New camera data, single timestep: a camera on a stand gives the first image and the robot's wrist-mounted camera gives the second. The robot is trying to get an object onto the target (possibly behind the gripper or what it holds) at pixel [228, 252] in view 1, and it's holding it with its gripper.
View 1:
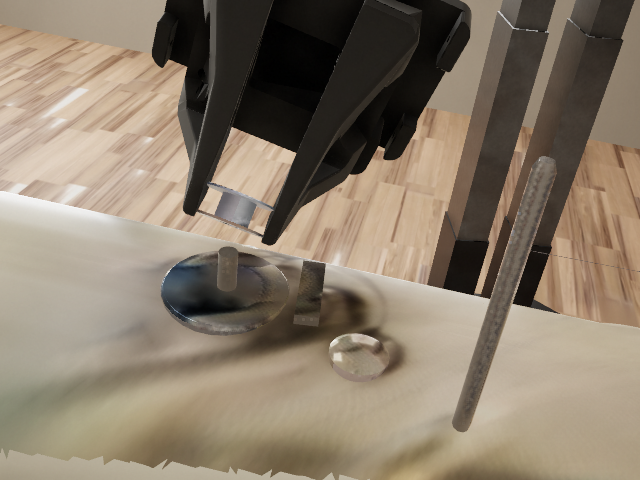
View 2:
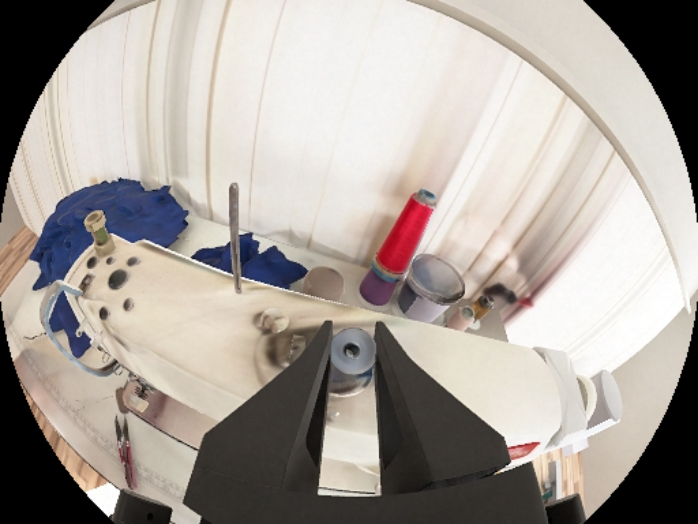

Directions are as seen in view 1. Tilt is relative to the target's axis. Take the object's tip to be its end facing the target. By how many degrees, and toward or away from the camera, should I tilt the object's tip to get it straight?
34.4 degrees, away from the camera.
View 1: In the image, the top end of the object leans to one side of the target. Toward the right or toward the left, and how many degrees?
Toward the right, 18.6°
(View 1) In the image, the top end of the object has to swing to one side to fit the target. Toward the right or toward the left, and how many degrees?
Toward the left, 18.6°
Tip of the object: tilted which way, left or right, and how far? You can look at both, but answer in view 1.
18.6° to the left
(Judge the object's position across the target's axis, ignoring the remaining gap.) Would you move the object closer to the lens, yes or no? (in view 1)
Yes
